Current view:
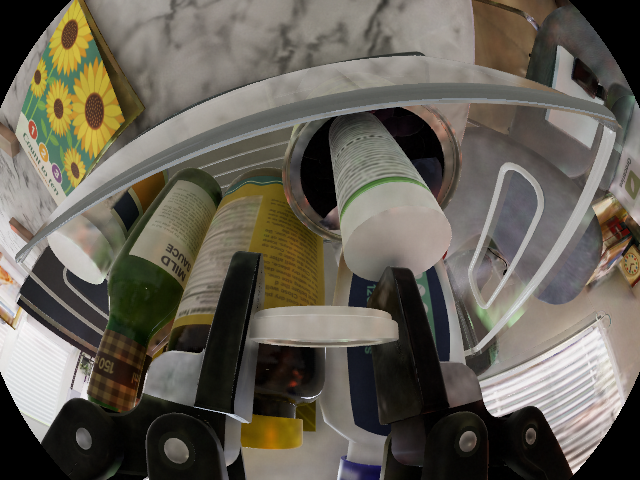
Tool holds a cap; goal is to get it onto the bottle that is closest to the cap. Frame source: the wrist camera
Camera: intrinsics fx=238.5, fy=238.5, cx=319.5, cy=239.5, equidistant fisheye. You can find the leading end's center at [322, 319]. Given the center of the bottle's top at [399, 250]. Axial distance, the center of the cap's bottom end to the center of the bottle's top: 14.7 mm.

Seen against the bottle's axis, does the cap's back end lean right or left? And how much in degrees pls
left, 5°
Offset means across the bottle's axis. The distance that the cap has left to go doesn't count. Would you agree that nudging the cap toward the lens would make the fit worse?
No
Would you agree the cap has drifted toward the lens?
No
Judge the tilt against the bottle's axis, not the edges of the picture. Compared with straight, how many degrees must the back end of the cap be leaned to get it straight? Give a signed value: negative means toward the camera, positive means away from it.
-16°
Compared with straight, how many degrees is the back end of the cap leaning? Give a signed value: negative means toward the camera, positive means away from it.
+16°
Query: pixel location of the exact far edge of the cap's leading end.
[335, 328]
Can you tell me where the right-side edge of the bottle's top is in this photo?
[451, 241]
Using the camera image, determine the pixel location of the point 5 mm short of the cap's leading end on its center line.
[322, 340]
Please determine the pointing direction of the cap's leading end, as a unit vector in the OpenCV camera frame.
[0.01, -0.88, 0.48]
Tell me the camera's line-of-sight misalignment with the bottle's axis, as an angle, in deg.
51°
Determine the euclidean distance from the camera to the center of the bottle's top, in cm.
6.2 cm
